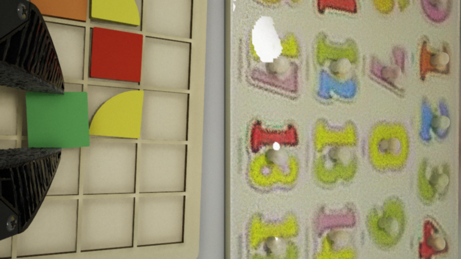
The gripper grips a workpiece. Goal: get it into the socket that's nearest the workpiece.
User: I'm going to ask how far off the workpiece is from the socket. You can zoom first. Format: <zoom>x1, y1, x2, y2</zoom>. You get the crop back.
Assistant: <zoom>0, 60, 130, 190</zoom>
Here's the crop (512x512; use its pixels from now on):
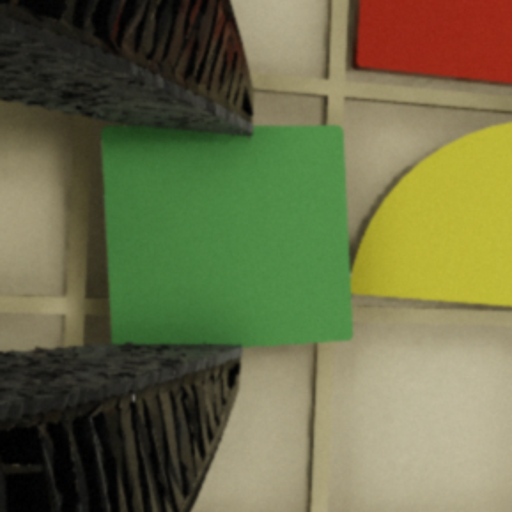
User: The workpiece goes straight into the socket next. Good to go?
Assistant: No. Twist the workpiece 5 degrees clockwise, as seen from its rear end. Move the workpiece 1.0 mm left and 5.8 mm up in the image. Then push it straight in.
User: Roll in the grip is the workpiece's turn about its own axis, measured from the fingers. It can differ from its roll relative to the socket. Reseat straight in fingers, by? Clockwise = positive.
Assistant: +5°
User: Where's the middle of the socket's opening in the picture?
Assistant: (210, 193)
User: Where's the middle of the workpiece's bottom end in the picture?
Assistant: (227, 237)
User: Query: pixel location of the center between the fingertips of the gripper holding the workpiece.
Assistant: (211, 239)
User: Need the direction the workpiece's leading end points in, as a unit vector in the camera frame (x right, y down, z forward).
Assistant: [-0.47, -0.01, 0.88]
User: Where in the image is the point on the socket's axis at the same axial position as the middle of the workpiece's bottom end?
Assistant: (218, 189)
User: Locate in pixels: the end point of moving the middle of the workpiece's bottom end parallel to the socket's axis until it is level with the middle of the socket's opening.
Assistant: (219, 238)
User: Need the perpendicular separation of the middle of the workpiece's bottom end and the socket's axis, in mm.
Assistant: 5.9 mm
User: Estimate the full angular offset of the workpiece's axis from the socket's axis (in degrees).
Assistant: 1 degree
